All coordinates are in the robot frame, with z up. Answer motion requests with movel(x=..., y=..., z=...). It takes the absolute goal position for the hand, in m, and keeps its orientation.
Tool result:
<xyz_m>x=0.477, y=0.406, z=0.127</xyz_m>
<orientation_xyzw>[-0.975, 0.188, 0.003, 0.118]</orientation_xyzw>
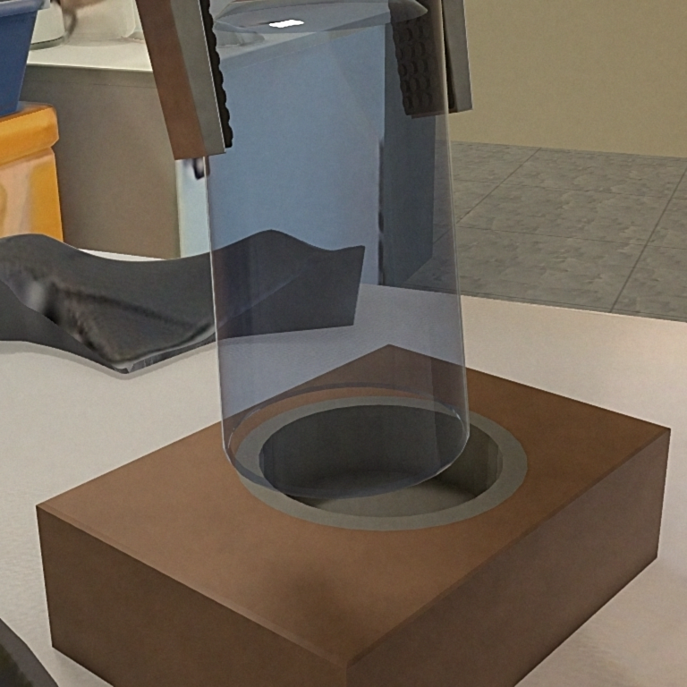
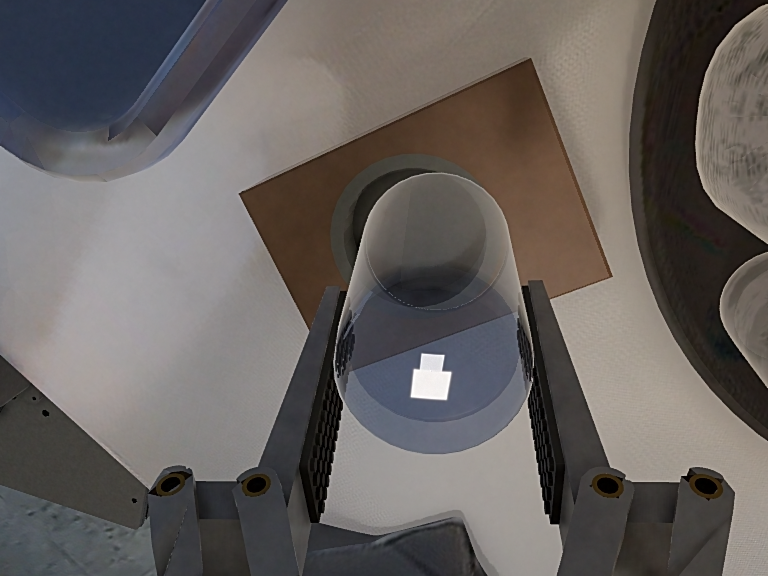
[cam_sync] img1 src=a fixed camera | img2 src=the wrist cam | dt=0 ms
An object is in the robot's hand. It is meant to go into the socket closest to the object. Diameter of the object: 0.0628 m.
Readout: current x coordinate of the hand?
0.477
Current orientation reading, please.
[-0.975, 0.188, 0.003, 0.118]
